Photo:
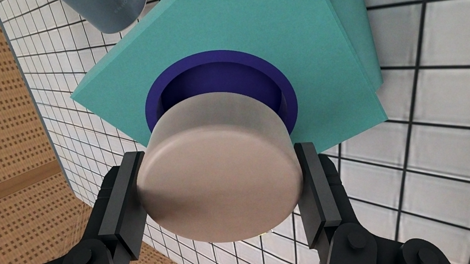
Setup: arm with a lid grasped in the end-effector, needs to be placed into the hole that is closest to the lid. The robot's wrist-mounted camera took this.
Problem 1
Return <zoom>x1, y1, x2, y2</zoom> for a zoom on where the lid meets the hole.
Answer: <zoom>60, 20, 290, 250</zoom>
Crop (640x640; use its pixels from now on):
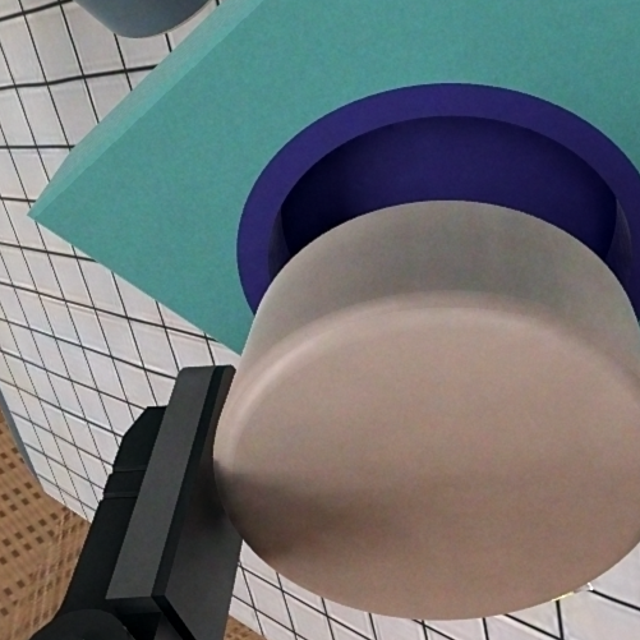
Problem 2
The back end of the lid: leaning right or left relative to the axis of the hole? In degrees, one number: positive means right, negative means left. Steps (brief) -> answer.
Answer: Leading end at (447, 372)
20 mm back along its center line: (448, 461)
If it were straight, that would be at (449, 472)
The difference has a component of 0.7 px left
At about 6.91 px/mm, that's 0.7 / 6.91 = 0.1 mm
Its back end leans asin(0.1 / 20) = 0° that way
Answer: 0
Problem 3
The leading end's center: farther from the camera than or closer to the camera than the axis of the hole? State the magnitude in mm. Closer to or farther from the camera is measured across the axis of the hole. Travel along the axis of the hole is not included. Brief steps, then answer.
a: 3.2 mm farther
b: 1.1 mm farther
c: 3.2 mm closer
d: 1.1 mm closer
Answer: Leading end at (447, 372), hole at (452, 279)
Gap along the axis ≈ 22.4 mm
Pushed straight in, it lands at (446, 284)
Its miss has a component of 4.4 px farther from the camera
Scale that way ≈ 4.07 px/mm
Offset = 4.4 / 4.07 = 1.1 mm
Answer: b
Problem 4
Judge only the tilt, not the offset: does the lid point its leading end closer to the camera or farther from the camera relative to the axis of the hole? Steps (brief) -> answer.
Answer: Leading end at (447, 372)
20 mm back along its center line: (448, 461)
If it were straight, that would be at (449, 472)
The difference has a component of 10.2 px closer to the camera
At about 4.1 px/mm, that's 10.2 / 4.1 = 2.5 mm
Its back end leans asin(2.5 / 20) = 7° that way, so its leading end points farther from the camera
Answer: farther
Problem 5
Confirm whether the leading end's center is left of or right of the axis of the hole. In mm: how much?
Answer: left, 1.3 mm
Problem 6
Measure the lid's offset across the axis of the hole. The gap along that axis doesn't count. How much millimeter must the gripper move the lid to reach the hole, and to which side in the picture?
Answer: 1.3 mm to the right
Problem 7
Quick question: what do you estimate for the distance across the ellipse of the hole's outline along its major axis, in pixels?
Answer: 364 px
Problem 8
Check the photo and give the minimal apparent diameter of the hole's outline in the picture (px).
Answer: 281 px
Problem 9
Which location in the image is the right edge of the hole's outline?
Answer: (630, 275)
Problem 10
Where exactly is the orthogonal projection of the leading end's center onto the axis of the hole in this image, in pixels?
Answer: (455, 367)
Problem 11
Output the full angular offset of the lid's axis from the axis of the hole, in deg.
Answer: 7 degrees
